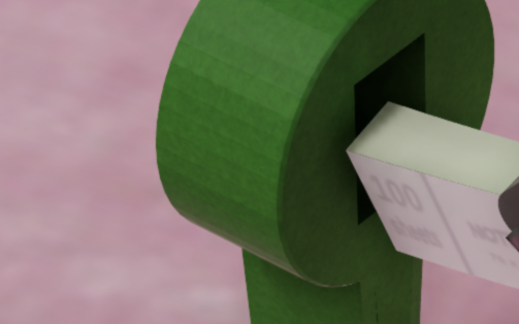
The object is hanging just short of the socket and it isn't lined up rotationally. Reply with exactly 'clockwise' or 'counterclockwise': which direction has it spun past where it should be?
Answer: counterclockwise

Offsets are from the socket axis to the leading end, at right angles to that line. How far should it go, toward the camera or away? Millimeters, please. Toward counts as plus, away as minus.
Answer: -3.2 mm

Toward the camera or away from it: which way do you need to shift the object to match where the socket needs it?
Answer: Away

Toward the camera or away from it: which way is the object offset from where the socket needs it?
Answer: Toward

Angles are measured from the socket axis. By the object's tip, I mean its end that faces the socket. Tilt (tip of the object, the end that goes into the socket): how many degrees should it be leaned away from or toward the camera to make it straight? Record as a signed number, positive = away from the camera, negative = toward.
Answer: -11°

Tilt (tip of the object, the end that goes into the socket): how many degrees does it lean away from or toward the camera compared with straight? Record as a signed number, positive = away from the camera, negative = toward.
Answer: 11°

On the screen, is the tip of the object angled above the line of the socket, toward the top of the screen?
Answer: No

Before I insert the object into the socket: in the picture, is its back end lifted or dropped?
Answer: Lifted

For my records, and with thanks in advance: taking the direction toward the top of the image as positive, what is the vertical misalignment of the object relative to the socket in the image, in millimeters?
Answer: -5.7 mm
